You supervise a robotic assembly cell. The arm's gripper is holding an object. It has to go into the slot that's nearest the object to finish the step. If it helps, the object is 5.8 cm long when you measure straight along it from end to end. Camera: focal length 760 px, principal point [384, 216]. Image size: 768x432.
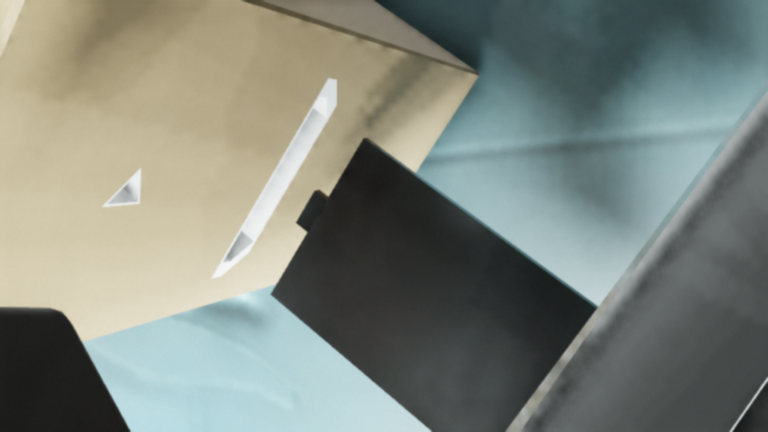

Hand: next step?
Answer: It's lined up and straight, so guide it straight in.

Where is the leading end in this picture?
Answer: [307, 206]

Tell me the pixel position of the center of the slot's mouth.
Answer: [279, 182]

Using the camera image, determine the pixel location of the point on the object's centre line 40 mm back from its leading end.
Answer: [522, 375]

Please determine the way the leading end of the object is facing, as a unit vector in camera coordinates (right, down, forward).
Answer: [-0.76, -0.58, 0.28]

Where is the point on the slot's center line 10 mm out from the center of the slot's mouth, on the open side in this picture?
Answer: [326, 221]

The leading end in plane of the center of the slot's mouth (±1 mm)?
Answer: No

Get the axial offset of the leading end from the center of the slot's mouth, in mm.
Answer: 6.1 mm

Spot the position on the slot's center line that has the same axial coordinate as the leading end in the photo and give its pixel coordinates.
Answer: [308, 205]

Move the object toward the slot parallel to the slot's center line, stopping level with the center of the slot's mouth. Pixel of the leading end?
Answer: [279, 182]

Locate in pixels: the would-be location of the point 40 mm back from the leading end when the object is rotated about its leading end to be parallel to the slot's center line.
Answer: [519, 379]
